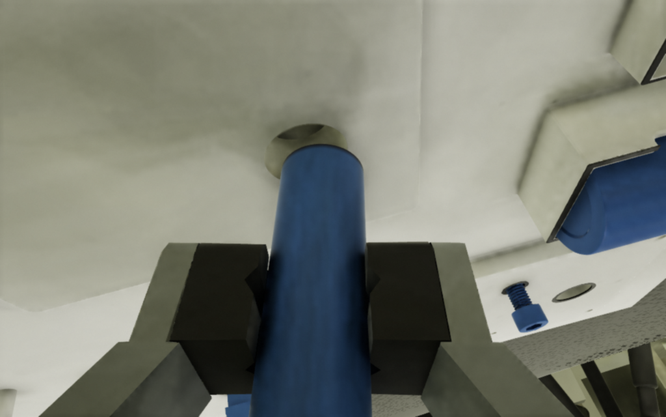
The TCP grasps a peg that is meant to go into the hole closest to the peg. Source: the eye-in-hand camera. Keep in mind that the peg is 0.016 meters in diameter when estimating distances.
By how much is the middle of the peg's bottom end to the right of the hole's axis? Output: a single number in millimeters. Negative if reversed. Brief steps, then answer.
Leading end at [322, 172], hole at [306, 156]
Gap along the axis ≈ 5.0 mm
Pushed straight in, it lands at [317, 154]
Its miss has a component of 11.3 px to the right
Scale that way ≈ 4.96 px/mm
Offset = 11.3 / 4.96 = 2.3 mm
So: 2.3

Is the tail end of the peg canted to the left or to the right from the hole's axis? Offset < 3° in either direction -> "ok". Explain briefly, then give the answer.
Leading end at [322, 172]
30 mm back along its center line: [315, 316]
If it were straight, that would be at [361, 317]
The difference has a component of 43.6 px to the left
At about 6.52 px/mm, that's 43.6 / 6.52 = 6.7 mm
Its tail end leans asin(6.7 / 30) = 13° that way, so its leading end points to the right
So: left

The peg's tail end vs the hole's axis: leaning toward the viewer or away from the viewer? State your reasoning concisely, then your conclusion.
If it were straight, the peg would be seen about 51° from end-on
It's seen about 46° from end-on
Its tail end leans 51 - 46 = 5° toward the viewer, so its leading end points away from the viewer
So: toward
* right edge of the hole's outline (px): [347, 145]
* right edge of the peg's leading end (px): [363, 169]
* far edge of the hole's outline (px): [313, 181]
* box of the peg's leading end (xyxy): [281, 142, 363, 199]
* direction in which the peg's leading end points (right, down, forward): [0.02, -0.78, 0.63]
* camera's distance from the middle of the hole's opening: 8.7 cm
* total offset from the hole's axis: 2.3 mm
